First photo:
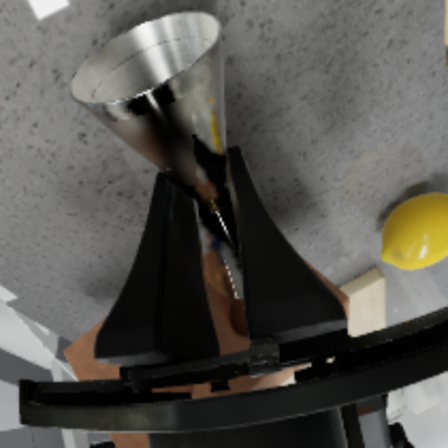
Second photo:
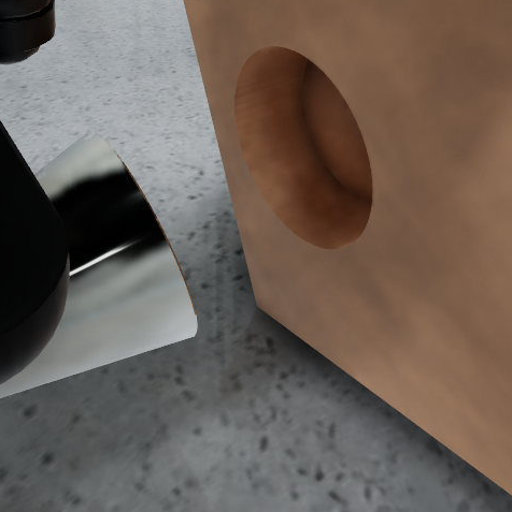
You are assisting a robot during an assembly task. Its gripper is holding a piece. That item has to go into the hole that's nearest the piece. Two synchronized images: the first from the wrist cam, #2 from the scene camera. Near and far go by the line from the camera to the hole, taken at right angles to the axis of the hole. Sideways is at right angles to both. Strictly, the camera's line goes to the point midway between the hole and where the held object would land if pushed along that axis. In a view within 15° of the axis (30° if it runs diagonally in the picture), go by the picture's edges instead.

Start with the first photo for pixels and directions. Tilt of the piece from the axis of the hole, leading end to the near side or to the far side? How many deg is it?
Near side, 4.9 degrees
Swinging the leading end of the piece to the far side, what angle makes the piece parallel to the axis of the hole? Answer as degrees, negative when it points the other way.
4.9
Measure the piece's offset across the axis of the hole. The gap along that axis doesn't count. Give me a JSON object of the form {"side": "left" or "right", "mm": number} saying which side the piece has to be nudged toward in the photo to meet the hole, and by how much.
{"side": "left", "mm": 5.1}
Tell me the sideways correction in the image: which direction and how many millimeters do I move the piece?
Left, 5.1 mm
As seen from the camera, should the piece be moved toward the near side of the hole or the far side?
near
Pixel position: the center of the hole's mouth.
(258, 300)
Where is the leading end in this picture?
(246, 259)
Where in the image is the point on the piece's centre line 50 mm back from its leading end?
(212, 194)
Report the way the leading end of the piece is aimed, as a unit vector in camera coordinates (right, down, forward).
[0.26, 0.70, 0.67]
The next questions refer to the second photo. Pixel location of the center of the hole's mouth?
(293, 151)
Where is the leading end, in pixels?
(138, 234)
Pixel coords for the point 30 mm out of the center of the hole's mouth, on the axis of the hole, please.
(158, 209)
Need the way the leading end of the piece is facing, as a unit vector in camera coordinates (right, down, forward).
[0.79, -0.40, 0.47]
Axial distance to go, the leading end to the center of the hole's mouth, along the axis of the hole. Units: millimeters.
32.9 mm
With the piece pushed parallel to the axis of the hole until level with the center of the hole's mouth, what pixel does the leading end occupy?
(279, 171)
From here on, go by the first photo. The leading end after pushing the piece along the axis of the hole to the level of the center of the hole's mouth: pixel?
(260, 285)
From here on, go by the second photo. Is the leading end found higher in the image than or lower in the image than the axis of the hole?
Lower
